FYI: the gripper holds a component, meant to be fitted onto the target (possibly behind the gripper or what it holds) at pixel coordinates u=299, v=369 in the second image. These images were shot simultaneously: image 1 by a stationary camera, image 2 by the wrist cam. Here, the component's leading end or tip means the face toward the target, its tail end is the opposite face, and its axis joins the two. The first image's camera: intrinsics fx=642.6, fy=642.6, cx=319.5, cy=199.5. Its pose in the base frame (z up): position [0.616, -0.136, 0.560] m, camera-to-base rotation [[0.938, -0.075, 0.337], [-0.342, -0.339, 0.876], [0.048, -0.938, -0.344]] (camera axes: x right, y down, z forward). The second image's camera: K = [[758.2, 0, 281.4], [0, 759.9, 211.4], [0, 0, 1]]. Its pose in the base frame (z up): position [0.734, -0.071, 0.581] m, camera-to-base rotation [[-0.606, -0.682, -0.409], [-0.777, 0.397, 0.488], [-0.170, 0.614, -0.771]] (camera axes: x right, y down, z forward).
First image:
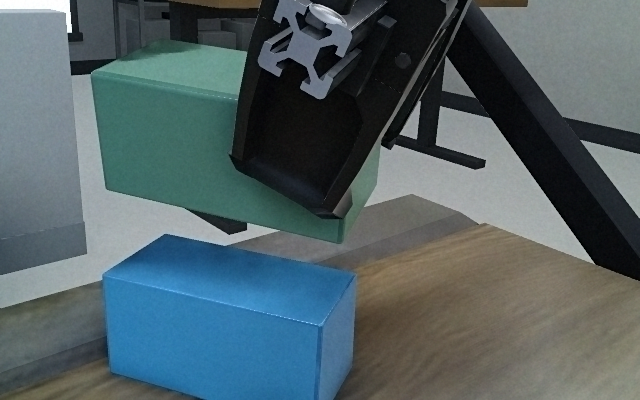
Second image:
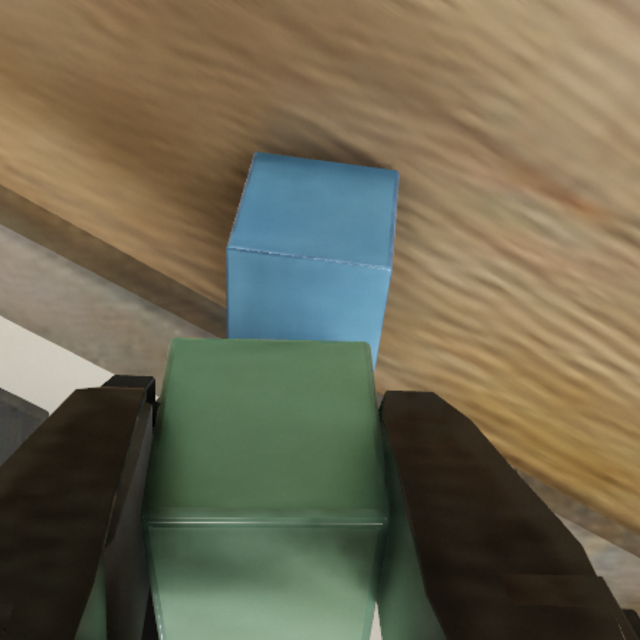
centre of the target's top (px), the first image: (232, 273)
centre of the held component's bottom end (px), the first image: (244, 188)
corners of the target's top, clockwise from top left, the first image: (98, 273), (165, 232), (360, 272), (321, 326)
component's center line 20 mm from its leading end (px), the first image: (243, 113)
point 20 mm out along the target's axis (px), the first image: (232, 201)
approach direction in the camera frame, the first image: [-0.05, 0.94, 0.34]
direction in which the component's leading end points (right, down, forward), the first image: [-0.05, 0.86, 0.50]
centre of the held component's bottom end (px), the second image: (269, 463)
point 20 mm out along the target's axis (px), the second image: (281, 456)
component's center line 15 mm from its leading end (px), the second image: (267, 545)
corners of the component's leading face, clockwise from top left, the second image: (169, 335), (371, 338), (345, 561), (190, 559)
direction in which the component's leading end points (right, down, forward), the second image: [0.01, -0.58, 0.81]
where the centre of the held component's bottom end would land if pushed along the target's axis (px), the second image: (290, 360)
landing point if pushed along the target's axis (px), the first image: (243, 272)
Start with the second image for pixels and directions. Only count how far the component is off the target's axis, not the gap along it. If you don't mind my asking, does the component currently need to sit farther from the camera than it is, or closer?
farther
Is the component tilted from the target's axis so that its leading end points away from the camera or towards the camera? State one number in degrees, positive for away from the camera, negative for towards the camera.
4
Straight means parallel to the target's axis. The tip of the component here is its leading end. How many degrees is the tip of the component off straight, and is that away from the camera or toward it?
4°, away from the camera
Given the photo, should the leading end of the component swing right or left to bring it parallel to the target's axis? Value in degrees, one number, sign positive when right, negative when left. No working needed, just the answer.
9
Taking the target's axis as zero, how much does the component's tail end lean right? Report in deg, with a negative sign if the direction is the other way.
9
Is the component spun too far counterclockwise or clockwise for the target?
Counterclockwise
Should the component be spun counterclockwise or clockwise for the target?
Clockwise
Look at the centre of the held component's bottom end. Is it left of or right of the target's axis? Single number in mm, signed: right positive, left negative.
-2
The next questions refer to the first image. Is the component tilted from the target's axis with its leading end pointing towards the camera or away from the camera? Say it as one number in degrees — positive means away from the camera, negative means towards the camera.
10
